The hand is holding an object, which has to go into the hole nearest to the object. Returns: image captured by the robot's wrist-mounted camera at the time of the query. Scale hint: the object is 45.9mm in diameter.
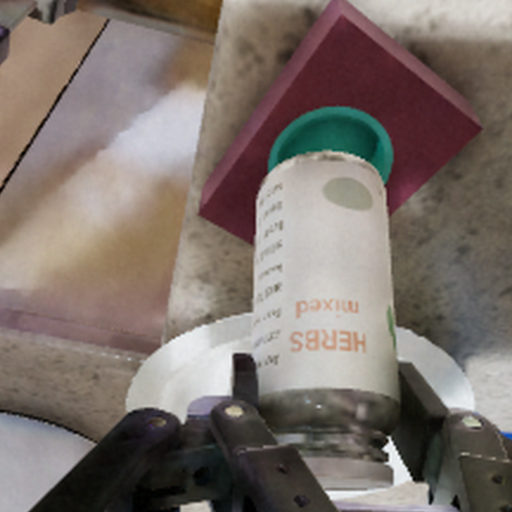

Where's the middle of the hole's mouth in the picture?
(329, 167)

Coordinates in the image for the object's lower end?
(319, 189)

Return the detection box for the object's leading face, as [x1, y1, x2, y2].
[261, 148, 381, 222]

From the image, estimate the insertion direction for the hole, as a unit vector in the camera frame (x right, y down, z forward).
[0.07, -0.75, 0.66]

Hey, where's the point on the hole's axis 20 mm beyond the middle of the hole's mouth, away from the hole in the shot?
(332, 193)

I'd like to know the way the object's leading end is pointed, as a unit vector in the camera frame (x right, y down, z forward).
[0.05, -0.93, 0.36]

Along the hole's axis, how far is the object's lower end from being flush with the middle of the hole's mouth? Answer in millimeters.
37.9 mm

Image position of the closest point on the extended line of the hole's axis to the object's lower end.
(335, 219)

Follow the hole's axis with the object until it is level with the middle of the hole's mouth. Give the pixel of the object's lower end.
(315, 138)

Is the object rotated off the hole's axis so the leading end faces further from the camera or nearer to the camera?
Nearer

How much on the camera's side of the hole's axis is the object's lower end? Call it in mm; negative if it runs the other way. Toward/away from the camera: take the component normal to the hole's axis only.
+14.2

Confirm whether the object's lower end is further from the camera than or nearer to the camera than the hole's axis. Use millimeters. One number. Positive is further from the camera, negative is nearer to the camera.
-14.2

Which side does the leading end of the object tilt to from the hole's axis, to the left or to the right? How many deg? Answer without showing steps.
Right, 4°

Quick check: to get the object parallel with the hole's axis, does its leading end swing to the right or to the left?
Left

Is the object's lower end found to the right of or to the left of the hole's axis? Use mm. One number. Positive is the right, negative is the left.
-4.6
